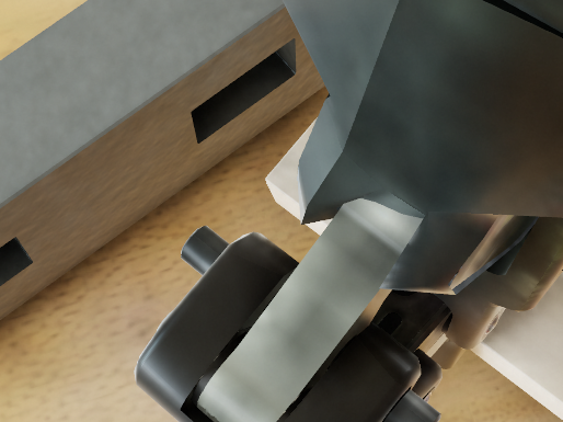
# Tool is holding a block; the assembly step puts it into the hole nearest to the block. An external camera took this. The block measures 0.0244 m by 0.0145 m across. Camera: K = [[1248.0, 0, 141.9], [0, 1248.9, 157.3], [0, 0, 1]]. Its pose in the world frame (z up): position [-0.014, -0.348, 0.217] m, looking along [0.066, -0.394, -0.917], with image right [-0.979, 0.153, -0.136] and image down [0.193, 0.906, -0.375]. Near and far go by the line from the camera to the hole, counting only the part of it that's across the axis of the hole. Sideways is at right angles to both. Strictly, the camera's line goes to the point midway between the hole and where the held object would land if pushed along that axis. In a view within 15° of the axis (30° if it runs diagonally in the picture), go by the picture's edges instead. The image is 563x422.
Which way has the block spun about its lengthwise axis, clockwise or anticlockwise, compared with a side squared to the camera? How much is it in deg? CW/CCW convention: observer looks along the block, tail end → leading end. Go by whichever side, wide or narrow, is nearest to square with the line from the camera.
12° clockwise

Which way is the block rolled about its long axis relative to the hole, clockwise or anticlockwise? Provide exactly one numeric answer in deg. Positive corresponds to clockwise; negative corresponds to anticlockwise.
-7

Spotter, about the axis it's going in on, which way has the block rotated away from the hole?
Counterclockwise

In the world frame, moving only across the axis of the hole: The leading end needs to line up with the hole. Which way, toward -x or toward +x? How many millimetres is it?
2.2 mm +x

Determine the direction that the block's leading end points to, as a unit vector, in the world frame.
[0.62, -0.78, -0.06]

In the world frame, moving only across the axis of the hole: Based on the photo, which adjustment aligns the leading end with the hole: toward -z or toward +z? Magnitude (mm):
0.1 mm +z

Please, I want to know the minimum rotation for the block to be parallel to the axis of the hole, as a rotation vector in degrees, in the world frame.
[-3, -2, -12]

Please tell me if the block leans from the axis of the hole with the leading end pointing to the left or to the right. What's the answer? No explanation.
Left

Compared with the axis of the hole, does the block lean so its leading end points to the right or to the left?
Left

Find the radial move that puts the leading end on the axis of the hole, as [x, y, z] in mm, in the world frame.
[2.2, 1.1, 0.1]

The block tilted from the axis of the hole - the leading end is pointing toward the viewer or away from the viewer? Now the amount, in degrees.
1° away

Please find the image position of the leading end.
(307, 145)

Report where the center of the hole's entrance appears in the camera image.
(245, 92)

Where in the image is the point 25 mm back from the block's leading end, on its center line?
(404, 216)

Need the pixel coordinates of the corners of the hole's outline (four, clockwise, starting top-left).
(190, 111), (295, 37), (296, 73), (197, 144)

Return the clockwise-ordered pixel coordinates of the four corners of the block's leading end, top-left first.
(341, 88), (348, 114), (274, 201), (263, 179)

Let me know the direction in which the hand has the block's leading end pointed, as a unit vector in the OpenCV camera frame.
[-0.72, -0.56, 0.41]

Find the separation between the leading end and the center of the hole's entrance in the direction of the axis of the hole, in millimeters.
17.7

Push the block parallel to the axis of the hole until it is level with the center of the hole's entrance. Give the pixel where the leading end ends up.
(254, 85)

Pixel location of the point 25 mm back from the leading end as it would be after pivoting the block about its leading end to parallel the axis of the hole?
(386, 236)

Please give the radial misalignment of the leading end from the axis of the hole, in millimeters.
2.5
